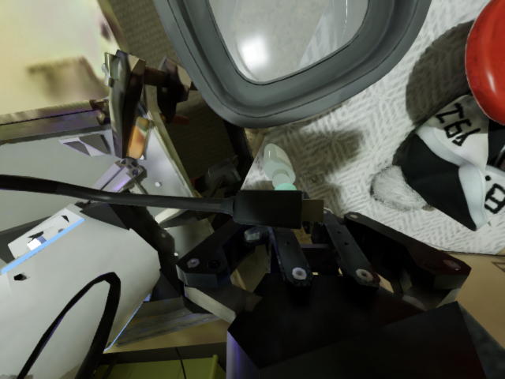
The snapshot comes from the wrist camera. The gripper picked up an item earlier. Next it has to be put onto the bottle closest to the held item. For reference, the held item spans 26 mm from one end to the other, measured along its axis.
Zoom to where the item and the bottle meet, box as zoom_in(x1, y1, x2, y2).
zoom_in(240, 150, 340, 250)
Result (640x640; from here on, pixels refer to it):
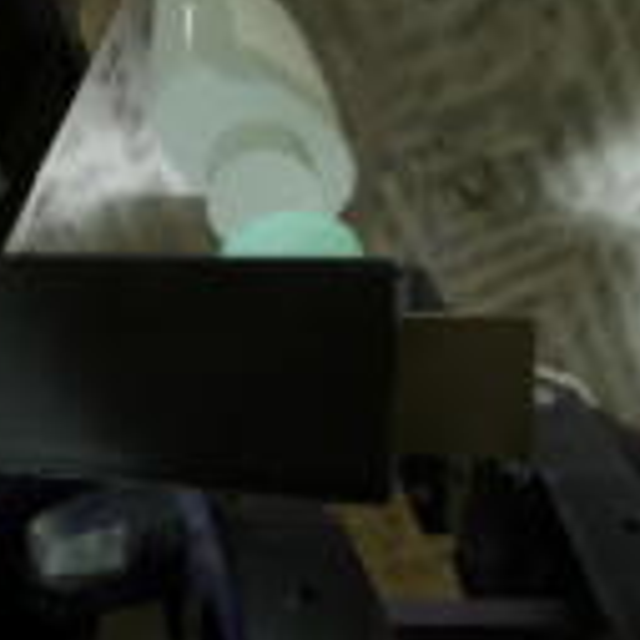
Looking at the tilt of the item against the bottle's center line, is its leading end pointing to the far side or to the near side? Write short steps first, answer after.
Leading end at [288, 265]
10 mm back along its center line: [297, 311]
If it were straight, that would be at [295, 296]
The difference has a component of 16.2 px to the far side
At about 5.93 px/mm, that's 16.2 / 5.93 = 2.7 mm
Its back end leans asin(2.7 / 10) = 16° that way, so its leading end points to the near side
=> near side
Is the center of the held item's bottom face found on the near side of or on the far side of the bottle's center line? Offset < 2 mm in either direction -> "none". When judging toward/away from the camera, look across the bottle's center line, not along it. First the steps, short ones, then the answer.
Leading end at [288, 265], bottle at [263, 203]
Gap along the axis ≈ 5.4 mm
Pushed straight on, it lands at [285, 249]
Its miss has a component of 48.9 px to the far side
Scale that way ≈ 5.74 px/mm
Offset = 48.9 / 5.74 = 8.5 mm
=> far side
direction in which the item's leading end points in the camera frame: [0.00, -0.67, 0.74]
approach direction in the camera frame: [0.06, -0.45, 0.89]
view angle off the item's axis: 44 degrees
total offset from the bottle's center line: 8.7 mm
